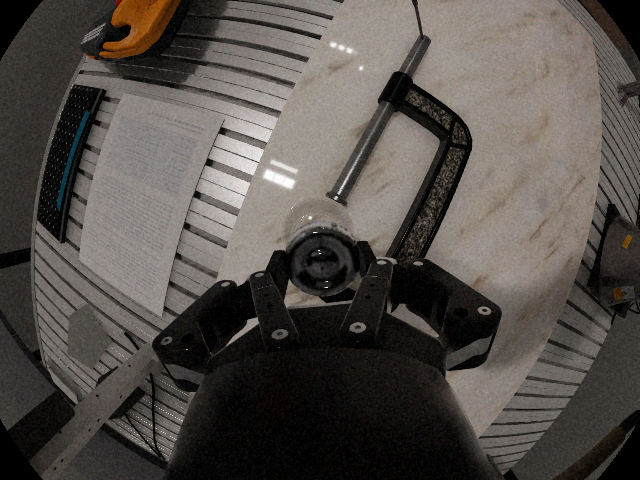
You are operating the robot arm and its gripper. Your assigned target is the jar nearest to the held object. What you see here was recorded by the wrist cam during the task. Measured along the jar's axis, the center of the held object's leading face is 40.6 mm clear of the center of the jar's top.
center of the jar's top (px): (317, 238)
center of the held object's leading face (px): (322, 256)
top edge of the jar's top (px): (317, 211)
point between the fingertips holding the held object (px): (322, 256)
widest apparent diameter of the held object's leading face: 74 px
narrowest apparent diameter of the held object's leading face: 68 px
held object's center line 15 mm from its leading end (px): (322, 265)
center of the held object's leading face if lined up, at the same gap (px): (317, 246)
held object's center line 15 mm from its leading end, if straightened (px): (322, 260)
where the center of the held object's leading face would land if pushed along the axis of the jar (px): (321, 247)

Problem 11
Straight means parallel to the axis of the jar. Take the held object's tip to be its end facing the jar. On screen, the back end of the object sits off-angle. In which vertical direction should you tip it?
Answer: Up

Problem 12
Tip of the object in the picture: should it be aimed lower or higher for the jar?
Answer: lower

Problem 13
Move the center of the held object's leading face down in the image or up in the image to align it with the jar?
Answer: up

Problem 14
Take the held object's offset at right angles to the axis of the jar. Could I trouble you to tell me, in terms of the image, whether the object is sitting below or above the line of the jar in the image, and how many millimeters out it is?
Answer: Below, 7 mm
